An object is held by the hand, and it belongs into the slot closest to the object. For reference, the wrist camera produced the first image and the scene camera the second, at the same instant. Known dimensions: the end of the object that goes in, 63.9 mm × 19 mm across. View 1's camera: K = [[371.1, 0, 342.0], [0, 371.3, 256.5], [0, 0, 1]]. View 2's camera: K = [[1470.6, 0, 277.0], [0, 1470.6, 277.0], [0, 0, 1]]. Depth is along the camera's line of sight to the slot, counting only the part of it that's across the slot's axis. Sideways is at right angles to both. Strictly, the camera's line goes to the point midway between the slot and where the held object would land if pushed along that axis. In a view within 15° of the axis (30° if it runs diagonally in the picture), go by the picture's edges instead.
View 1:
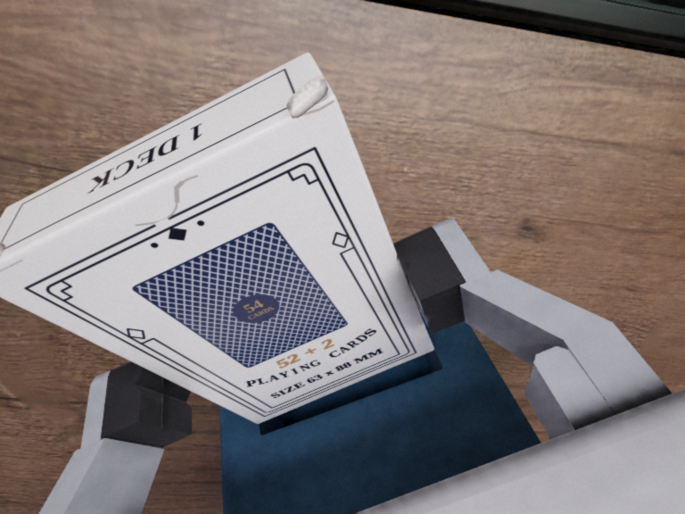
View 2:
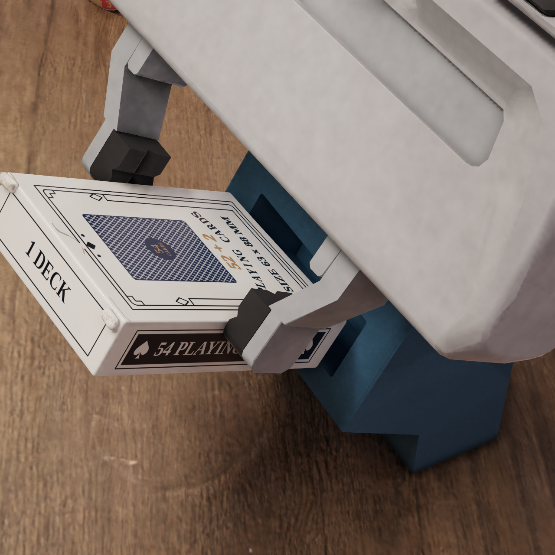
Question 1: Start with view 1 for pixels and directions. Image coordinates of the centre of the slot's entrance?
(343, 373)
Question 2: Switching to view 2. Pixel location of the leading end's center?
(272, 277)
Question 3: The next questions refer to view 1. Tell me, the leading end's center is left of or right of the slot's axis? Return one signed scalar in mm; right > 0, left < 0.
-0.4
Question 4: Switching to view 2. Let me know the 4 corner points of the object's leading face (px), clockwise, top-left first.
(230, 191), (348, 321), (317, 368), (203, 237)
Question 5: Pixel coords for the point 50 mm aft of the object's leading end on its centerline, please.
(156, 274)
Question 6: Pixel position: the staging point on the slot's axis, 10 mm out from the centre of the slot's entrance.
(271, 278)
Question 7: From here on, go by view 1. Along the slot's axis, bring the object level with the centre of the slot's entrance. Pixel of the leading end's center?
(343, 375)
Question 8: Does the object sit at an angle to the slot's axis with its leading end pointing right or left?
right
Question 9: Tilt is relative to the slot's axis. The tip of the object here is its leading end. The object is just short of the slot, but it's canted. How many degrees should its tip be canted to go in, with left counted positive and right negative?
+7.6°
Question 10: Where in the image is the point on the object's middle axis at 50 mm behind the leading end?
(264, 286)
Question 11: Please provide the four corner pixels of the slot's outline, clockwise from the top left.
(253, 377), (418, 317), (443, 368), (260, 436)
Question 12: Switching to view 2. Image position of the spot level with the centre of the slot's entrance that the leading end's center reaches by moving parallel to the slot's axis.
(296, 280)
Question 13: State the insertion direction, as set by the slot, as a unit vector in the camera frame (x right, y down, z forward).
[0.74, 0.10, 0.67]
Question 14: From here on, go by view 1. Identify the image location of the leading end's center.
(337, 363)
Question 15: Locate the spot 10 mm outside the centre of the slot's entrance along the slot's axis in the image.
(337, 361)
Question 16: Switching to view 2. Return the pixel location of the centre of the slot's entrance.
(295, 281)
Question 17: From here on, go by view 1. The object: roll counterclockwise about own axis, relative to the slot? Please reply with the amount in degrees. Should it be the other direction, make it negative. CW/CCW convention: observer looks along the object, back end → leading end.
-0.9
